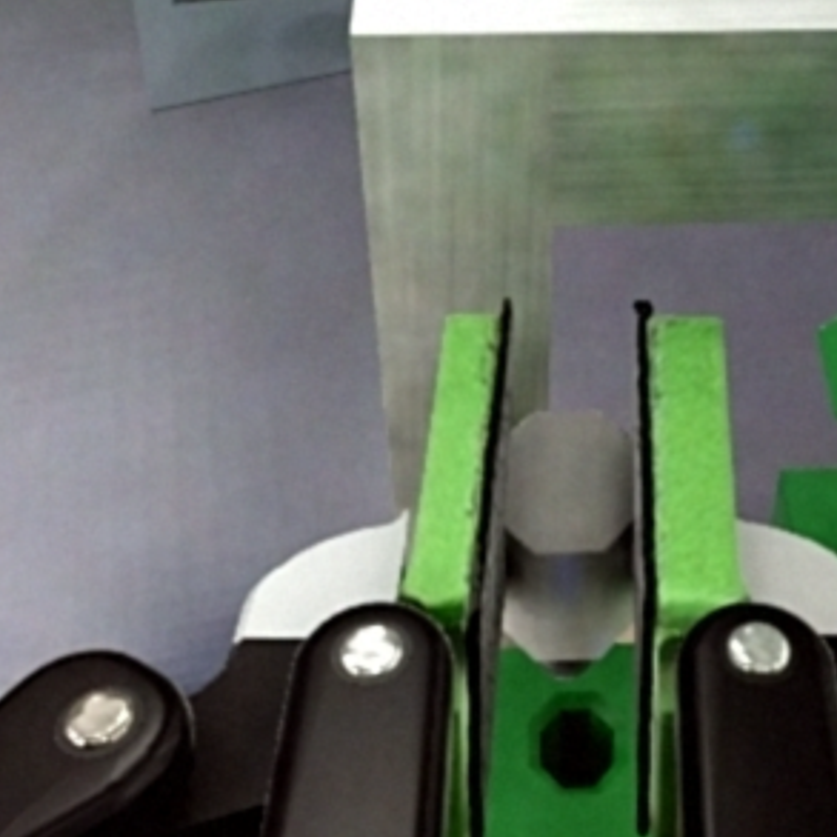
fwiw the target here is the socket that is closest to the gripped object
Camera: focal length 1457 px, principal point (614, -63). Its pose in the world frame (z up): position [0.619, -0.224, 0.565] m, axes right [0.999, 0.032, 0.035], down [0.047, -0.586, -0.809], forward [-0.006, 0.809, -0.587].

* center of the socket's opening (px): (577, 741)
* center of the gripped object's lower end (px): (565, 664)
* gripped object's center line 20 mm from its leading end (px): (566, 573)
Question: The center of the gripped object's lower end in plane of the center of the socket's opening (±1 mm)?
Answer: no
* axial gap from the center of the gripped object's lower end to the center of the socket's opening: 14.9 mm
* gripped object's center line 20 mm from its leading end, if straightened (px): (568, 568)
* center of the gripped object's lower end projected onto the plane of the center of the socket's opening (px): (563, 728)
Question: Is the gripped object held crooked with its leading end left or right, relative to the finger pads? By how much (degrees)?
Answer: 0 degrees
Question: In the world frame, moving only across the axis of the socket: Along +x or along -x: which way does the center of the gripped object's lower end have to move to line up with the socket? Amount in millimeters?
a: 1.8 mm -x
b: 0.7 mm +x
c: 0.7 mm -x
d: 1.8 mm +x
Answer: d
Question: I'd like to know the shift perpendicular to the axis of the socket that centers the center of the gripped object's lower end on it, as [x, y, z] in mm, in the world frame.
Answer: [1.8, -1.4, 0.0]
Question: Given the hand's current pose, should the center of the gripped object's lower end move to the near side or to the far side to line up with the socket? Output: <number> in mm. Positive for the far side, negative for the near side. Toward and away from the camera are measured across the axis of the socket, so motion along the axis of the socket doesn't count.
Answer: -1.5
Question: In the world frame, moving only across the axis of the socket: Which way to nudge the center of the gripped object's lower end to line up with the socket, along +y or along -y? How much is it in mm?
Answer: 1.4 mm -y
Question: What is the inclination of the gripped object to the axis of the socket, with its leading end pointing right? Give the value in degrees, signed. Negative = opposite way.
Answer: +1
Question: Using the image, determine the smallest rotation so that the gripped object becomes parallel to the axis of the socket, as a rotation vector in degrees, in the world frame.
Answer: [-2, 1, 0]
